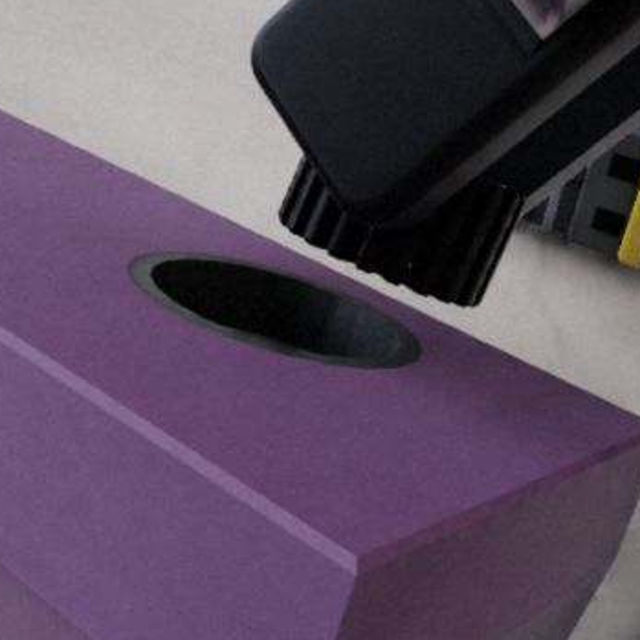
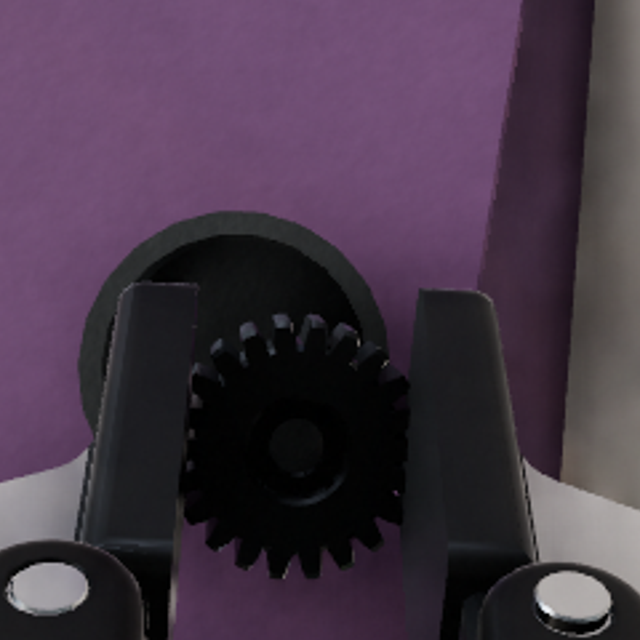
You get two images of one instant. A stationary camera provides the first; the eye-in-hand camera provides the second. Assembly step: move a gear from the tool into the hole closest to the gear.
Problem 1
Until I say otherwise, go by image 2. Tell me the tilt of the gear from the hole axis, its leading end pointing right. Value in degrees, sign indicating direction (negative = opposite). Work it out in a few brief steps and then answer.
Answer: Leading end at [293, 434]
10 mm back along its center line: [297, 447]
If it were straight, that would be at [285, 440]
The difference has a component of 11.7 px right
At about 11.77 px/mm, that's 11.7 / 11.77 = 1.0 mm
Its tail end leans asin(1.0 / 10) = 6° that way, so its leading end points left
Final answer: -6
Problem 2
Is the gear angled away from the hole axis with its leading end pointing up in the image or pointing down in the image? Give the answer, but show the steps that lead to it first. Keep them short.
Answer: Leading end at [293, 434]
10 mm back along its center line: [297, 447]
If it were straight, that would be at [285, 440]
The difference has a component of 7.8 px down in the image
At about 11.93 px/mm, that's 7.8 / 11.93 = 0.7 mm
Its tail end leans asin(0.7 / 10) = 4° that way, so its leading end points up in the image
Final answer: Up
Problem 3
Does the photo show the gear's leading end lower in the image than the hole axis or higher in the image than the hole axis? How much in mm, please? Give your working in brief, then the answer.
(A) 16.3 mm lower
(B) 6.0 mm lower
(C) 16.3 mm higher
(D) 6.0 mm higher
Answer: Leading end at [293, 434], hole at [234, 366]
Gap along the axis ≈ 6.4 mm
Pushed straight in, it lands at [298, 431]
Its miss has a component of 65.0 px down in the image
Scale that way ≈ 10.85 px/mm
Offset = 65.0 / 10.85 = 6.0 mm
Final answer: B
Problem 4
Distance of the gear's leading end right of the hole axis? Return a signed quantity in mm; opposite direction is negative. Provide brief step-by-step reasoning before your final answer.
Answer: Leading end at [293, 434], hole at [234, 366]
Gap along the axis ≈ 6.4 mm
Pushed straight in, it lands at [298, 431]
Its miss has a component of 64.5 px right
Scale that way ≈ 10.74 px/mm
Offset = 64.5 / 10.74 = 6.0 mm
Final answer: +6.0
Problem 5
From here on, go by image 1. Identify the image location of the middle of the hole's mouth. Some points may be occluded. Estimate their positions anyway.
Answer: [278, 305]
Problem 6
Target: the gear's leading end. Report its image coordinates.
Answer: [378, 262]
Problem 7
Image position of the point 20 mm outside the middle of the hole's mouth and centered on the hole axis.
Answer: [341, 105]
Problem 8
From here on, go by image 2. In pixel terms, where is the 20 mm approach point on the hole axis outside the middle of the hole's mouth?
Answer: [211, 369]
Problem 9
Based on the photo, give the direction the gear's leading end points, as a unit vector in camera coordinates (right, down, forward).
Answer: [-0.11, 0.06, 0.99]
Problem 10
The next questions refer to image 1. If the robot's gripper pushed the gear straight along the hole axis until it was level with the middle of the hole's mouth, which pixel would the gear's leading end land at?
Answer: [358, 322]
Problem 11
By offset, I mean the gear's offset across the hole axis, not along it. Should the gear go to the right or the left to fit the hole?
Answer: It should go to the left.
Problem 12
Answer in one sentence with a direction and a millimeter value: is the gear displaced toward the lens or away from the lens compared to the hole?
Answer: It is displaced 3.0 mm away from the lens.
